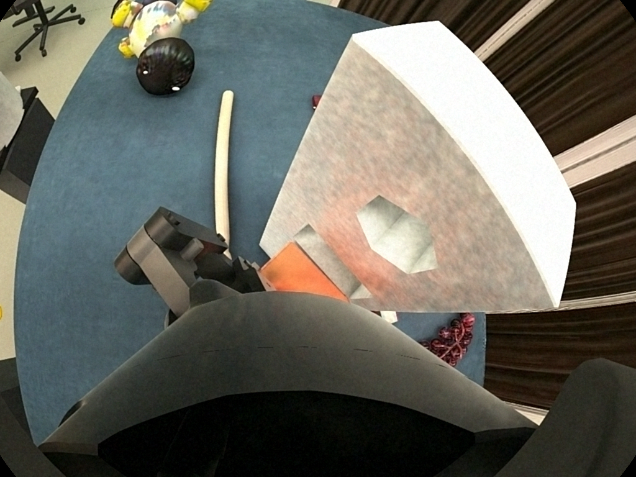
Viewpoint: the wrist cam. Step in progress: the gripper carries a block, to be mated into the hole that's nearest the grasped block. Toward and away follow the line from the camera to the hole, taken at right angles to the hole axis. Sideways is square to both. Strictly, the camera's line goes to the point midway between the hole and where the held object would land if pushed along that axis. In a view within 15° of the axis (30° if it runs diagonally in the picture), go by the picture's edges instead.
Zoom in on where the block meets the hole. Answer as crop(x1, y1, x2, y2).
crop(240, 190, 410, 360)
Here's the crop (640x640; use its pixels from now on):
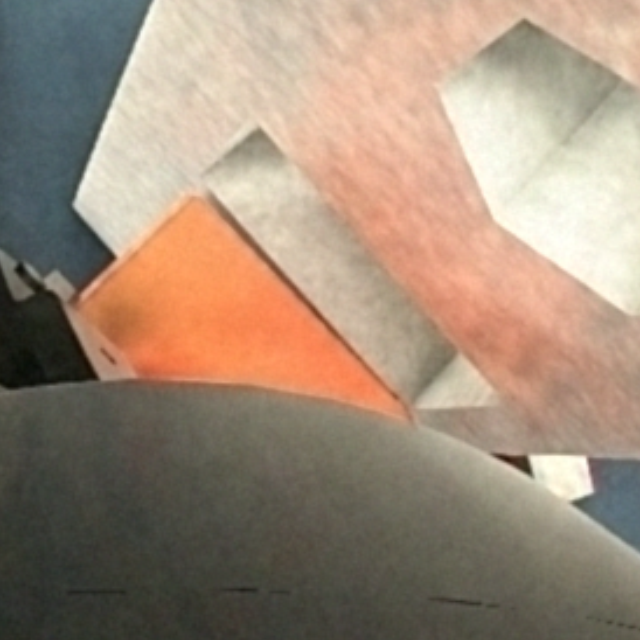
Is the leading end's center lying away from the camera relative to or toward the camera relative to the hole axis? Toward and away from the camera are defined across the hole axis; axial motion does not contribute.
Away
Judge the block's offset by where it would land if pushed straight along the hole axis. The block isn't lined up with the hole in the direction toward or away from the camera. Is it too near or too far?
Too far
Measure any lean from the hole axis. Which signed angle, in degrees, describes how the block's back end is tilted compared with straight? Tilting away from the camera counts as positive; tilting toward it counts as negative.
+14.3°
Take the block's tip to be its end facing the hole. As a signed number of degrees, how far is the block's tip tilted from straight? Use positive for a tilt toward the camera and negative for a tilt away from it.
+14.3°
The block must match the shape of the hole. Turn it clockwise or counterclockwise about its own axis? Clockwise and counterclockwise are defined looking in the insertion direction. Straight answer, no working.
Counterclockwise
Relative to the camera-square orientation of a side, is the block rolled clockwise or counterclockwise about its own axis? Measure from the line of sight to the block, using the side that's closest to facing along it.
Clockwise
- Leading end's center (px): (308, 310)
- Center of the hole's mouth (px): (339, 281)
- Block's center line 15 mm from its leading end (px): (247, 370)
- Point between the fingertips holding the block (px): (152, 452)
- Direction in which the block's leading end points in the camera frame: [0.72, -0.69, 0.12]
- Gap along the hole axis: 6 mm
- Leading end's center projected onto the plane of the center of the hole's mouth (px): (332, 286)
